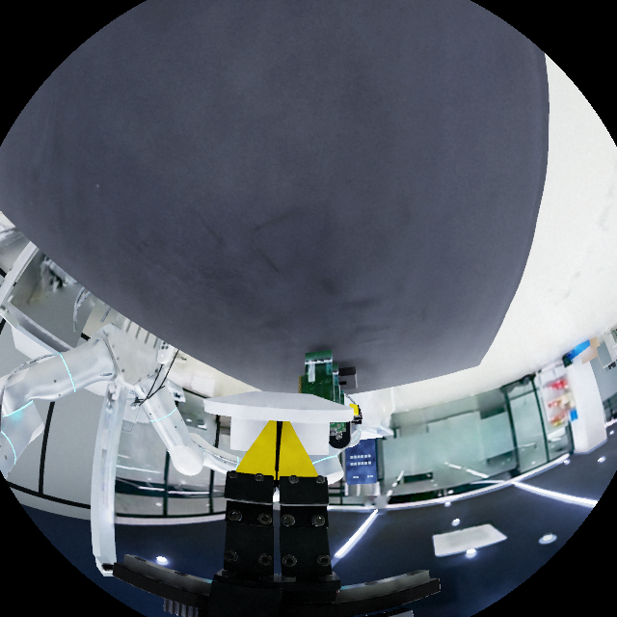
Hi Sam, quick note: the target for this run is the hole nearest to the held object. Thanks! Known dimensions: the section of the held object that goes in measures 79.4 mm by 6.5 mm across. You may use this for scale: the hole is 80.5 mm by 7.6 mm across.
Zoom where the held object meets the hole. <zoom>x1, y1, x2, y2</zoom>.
<zoom>60, 180, 390, 510</zoom>
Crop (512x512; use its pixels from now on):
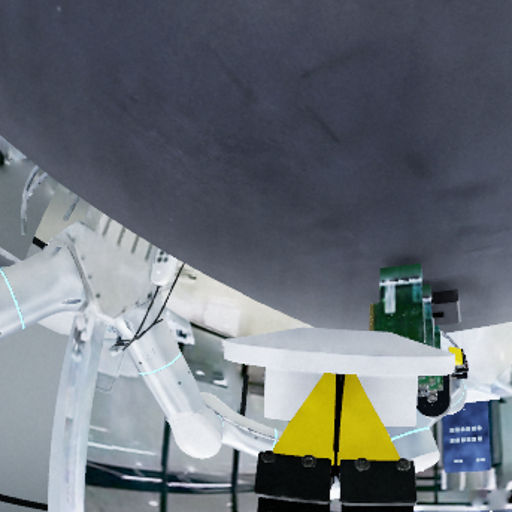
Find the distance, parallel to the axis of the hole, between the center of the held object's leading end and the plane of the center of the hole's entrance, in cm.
Unclear when looking along the axis: probably 16.70 to 22.30 cm. A side view would settle it.
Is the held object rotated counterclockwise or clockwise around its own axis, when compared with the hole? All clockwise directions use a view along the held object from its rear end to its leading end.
Clockwise
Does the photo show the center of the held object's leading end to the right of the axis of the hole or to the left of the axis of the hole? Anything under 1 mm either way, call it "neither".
Left
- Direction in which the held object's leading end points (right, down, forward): [-0.09, 0.31, 0.95]
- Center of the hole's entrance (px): (416, 317)
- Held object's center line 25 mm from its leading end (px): (345, 334)
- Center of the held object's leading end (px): (346, 333)
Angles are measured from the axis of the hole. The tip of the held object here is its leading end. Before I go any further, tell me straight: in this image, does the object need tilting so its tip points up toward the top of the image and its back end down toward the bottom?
Yes
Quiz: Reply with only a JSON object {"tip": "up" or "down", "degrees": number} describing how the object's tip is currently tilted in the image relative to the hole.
{"tip": "down", "degrees": 4.3}
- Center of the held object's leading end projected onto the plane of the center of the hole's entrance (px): (397, 317)
